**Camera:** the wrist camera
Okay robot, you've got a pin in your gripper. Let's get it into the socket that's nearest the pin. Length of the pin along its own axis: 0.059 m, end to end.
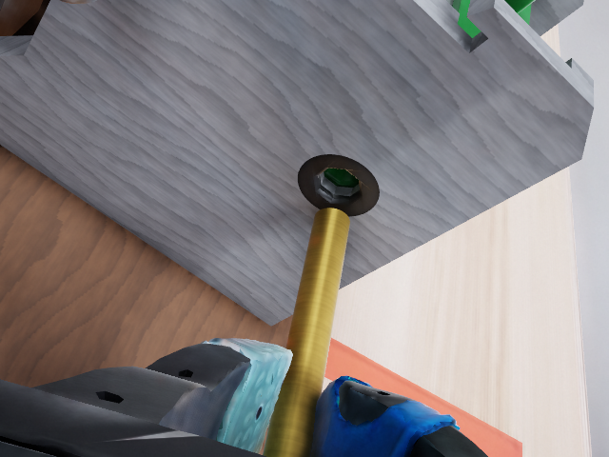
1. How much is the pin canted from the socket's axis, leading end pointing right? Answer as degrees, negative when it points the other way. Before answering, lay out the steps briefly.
Leading end at (332, 218)
50 mm back along its center line: (291, 433)
If it were straight, that would be at (254, 422)
The difference has a component of 37.6 px right
At about 5.85 px/mm, that's 37.6 / 5.85 = 6.4 mm
Its rear end leans asin(6.4 / 50) = 7° that way, so its leading end points left
Answer: -7

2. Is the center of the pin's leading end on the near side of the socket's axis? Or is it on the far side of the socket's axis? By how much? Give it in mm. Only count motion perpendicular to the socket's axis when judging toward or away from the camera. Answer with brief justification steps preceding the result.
Leading end at (332, 218), socket at (338, 186)
Gap along the axis ≈ 2.2 mm
Pushed straight in, it lands at (334, 211)
Its miss has a component of 24.8 px to the far side
Scale that way ≈ 3.15 px/mm
Offset = 24.8 / 3.15 = 7.9 mm
Answer: Far side, 7.9 mm
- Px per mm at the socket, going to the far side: 3.3
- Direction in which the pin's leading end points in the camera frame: [0.17, -0.74, 0.65]
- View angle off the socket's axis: 46°
